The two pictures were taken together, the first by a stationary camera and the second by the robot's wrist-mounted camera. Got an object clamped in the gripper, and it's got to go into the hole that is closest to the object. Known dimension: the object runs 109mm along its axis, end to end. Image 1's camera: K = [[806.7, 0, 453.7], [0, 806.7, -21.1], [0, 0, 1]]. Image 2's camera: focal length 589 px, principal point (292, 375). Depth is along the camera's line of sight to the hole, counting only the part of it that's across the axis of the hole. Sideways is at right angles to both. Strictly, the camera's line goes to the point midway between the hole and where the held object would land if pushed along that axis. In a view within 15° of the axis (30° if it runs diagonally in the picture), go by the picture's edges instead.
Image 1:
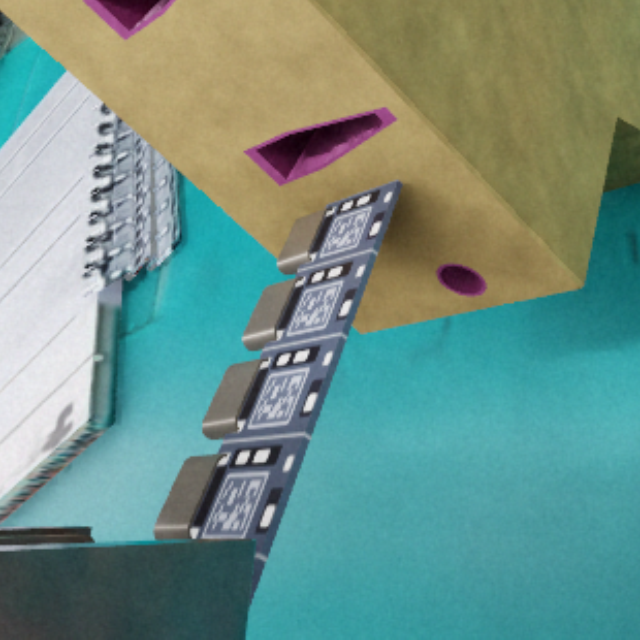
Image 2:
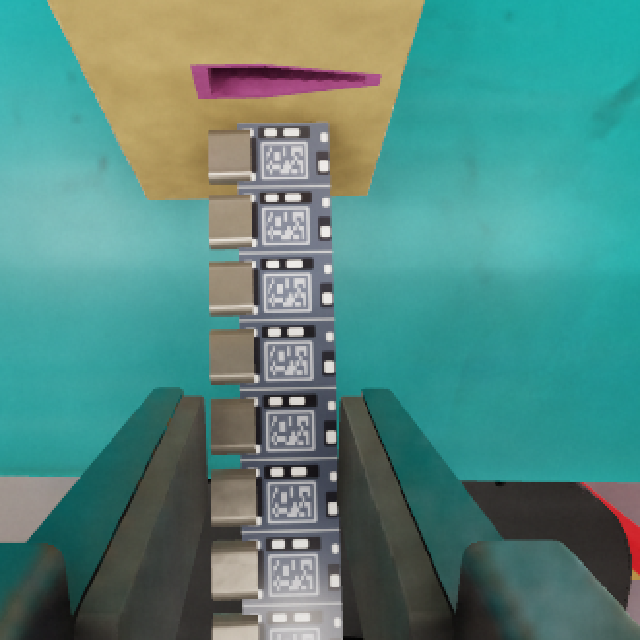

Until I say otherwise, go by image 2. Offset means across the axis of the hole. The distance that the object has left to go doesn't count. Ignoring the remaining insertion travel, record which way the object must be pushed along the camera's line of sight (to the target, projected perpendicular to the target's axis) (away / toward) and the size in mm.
Toward, 9.7 mm
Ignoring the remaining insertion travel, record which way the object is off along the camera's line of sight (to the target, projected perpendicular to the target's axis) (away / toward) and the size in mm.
Away, 9.7 mm
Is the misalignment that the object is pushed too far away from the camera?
Yes
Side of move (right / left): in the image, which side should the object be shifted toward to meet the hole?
Right
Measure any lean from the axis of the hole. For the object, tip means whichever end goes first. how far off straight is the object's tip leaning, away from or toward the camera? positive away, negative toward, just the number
-4°
